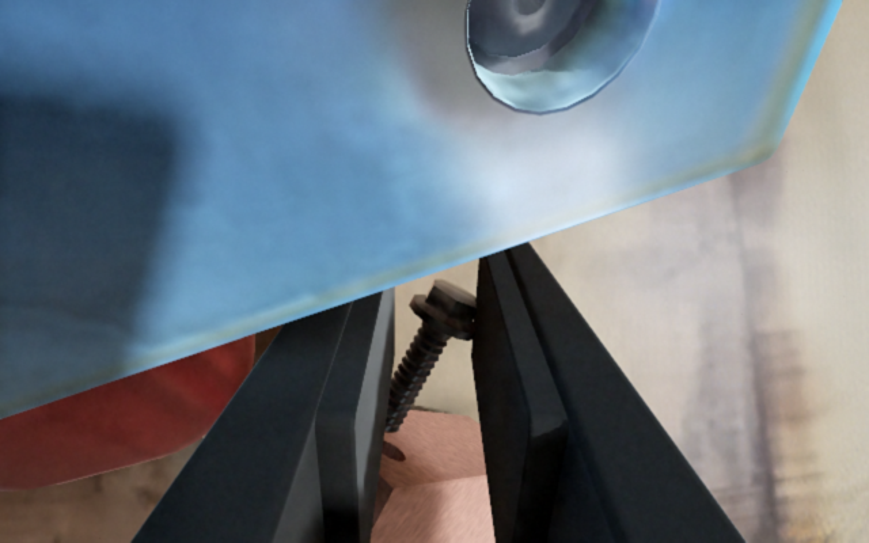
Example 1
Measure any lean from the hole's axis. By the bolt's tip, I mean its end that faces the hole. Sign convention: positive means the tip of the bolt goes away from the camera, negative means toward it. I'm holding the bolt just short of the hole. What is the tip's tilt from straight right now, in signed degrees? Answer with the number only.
12.9
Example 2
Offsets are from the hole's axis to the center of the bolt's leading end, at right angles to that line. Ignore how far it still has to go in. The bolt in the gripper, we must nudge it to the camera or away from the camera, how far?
To the camera, 1.9 mm.
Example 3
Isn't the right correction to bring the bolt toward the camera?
Yes
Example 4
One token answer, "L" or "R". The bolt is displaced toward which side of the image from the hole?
L
